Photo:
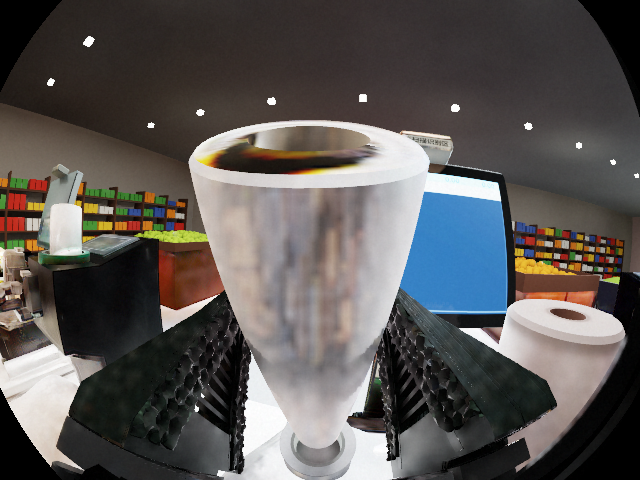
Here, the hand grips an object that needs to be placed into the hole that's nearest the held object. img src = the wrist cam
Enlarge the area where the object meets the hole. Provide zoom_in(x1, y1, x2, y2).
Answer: zoom_in(210, 300, 390, 480)
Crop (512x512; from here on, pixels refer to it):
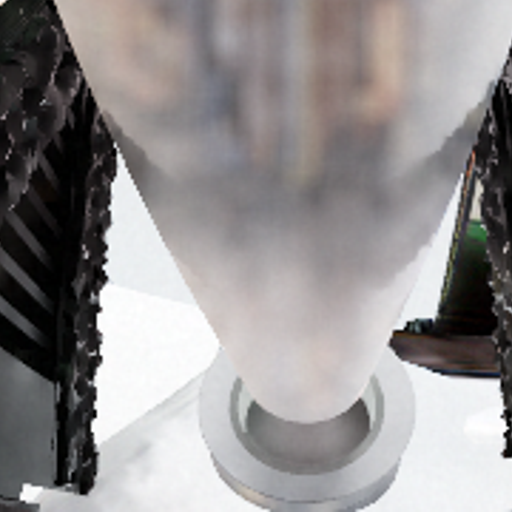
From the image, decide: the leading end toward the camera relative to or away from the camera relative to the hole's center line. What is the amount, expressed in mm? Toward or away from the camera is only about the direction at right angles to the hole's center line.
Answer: away, 17.5 mm
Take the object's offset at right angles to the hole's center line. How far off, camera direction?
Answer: 17.5 mm too far from the camera.
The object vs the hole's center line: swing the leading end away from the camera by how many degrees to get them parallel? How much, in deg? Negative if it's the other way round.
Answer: -9
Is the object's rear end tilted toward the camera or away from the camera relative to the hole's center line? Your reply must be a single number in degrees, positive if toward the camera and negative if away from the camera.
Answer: 9
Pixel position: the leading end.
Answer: (305, 364)
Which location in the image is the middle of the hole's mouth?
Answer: (306, 405)
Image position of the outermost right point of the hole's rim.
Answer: (376, 401)
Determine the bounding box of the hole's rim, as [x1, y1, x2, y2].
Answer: [238, 347, 375, 466]
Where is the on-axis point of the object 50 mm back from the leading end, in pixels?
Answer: (304, 341)
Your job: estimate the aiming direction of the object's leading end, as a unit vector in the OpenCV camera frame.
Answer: [0.00, 0.81, 0.58]
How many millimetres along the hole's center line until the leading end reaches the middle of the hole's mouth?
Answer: Can't tell exactly from this far: about 0 to 30 mm. A closer look would settle it.
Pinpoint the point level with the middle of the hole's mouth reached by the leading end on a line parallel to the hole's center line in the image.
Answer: (306, 369)
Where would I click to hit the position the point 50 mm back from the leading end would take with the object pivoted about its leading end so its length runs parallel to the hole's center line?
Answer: (303, 321)
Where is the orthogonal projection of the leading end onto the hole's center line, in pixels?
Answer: (306, 401)
